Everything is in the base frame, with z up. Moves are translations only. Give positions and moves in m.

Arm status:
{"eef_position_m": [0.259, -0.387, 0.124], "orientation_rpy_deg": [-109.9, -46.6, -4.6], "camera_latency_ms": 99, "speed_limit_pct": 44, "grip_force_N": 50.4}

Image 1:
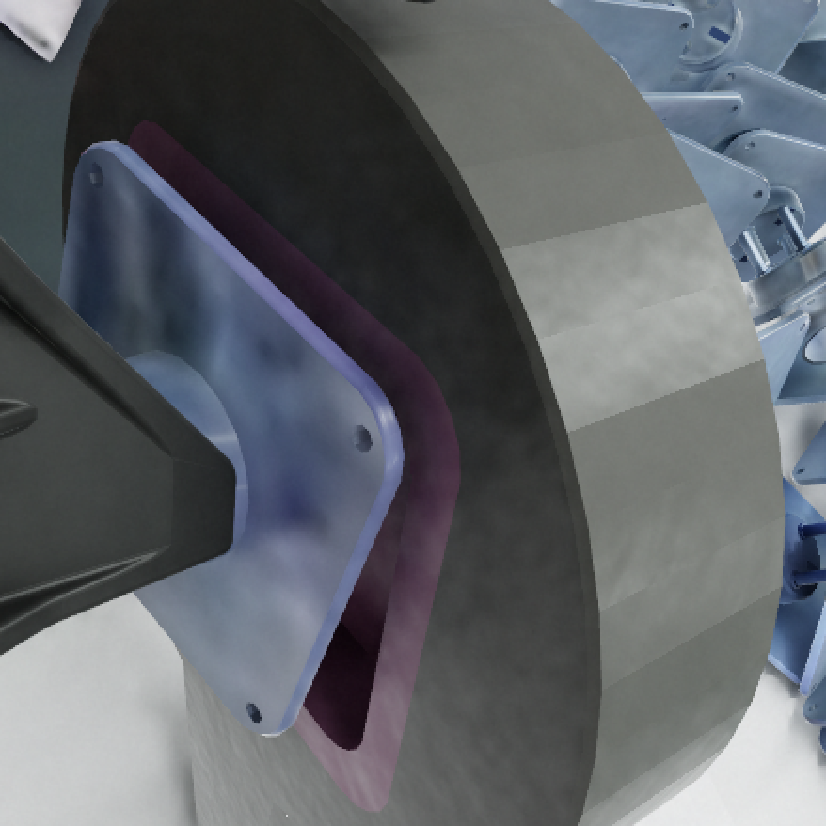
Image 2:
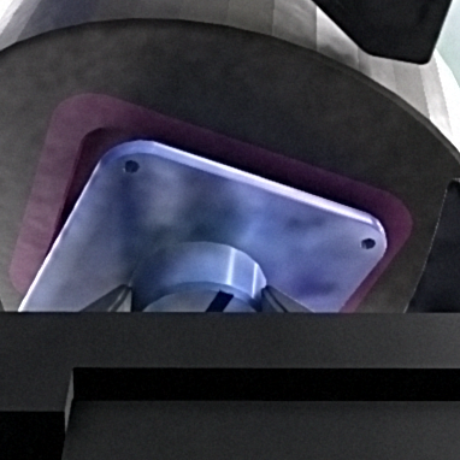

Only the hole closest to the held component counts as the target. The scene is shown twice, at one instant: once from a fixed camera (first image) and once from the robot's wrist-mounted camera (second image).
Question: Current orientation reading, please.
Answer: [-109.9, -46.6, -4.6]
